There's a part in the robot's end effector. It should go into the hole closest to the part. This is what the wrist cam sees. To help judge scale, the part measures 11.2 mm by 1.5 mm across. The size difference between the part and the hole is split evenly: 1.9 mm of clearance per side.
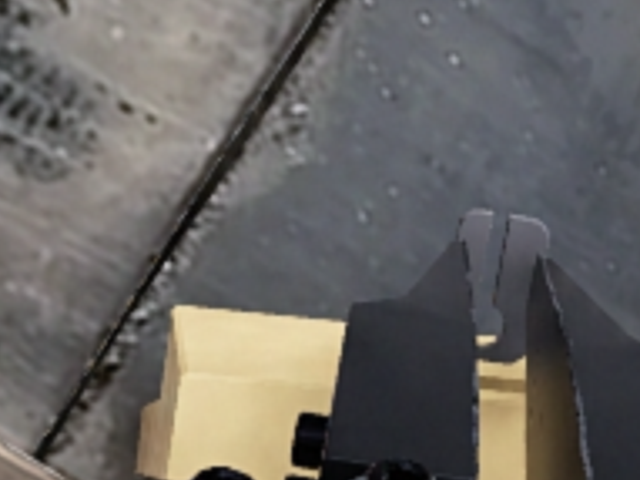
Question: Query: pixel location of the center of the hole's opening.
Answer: x=483, y=382
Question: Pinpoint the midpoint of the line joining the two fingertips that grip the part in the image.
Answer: x=495, y=262
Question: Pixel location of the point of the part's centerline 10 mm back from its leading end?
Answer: x=493, y=284
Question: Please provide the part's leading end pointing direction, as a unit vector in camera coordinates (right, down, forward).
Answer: [-0.16, 0.95, 0.26]
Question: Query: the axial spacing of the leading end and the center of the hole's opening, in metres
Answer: 0.0030
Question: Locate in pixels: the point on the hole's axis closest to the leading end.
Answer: x=487, y=360
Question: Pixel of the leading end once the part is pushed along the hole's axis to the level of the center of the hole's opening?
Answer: x=475, y=381
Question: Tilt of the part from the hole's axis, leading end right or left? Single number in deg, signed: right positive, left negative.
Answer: -1
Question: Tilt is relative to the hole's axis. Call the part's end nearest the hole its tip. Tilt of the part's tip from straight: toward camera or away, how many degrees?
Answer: Away, 4°
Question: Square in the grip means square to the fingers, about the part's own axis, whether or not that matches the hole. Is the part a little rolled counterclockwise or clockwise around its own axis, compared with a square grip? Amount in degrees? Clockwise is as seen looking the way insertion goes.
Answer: 0 deg
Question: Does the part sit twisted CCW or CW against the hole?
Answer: It sits twisted 12° CW.
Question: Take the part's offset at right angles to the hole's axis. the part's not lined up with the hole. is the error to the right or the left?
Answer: to the left
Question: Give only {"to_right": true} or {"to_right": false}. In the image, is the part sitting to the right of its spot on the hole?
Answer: {"to_right": false}
